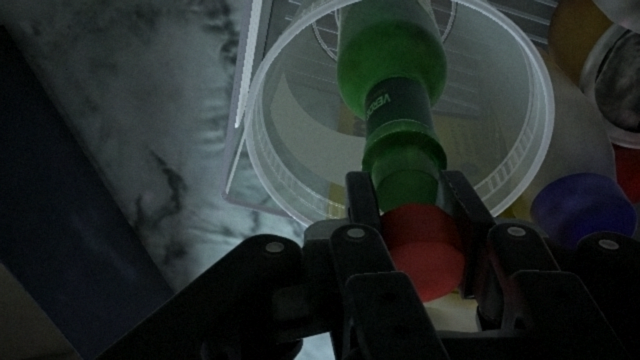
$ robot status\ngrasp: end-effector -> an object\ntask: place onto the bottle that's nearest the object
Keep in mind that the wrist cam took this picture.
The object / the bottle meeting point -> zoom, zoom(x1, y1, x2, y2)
zoom(270, 90, 490, 310)
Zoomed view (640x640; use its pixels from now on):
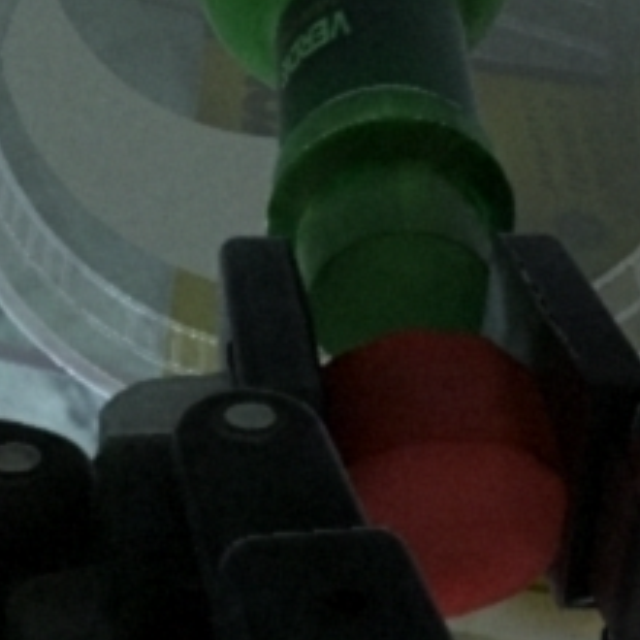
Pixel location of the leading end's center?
(414, 423)
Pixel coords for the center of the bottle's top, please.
(401, 309)
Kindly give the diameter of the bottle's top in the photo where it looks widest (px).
193 px
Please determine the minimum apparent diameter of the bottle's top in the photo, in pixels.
148 px
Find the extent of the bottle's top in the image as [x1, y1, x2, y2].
[305, 232, 498, 381]
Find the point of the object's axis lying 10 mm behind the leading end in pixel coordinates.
(432, 498)
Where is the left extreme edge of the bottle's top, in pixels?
(304, 320)
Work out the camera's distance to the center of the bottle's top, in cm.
17.3 cm
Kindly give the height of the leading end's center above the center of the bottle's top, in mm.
21.0 mm
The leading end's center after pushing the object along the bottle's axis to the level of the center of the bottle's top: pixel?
(398, 286)
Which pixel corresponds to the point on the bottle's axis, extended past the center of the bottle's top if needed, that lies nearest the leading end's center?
(417, 446)
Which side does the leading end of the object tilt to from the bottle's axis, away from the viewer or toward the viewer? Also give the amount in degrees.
0°
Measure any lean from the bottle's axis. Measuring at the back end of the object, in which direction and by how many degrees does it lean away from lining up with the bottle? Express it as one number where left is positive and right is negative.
-5°
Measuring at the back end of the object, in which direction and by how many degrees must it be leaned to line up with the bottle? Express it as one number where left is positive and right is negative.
+5°
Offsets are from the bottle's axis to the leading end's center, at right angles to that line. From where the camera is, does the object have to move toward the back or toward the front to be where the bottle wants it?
back
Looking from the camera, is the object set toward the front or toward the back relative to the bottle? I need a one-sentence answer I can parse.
It is set toward the front.
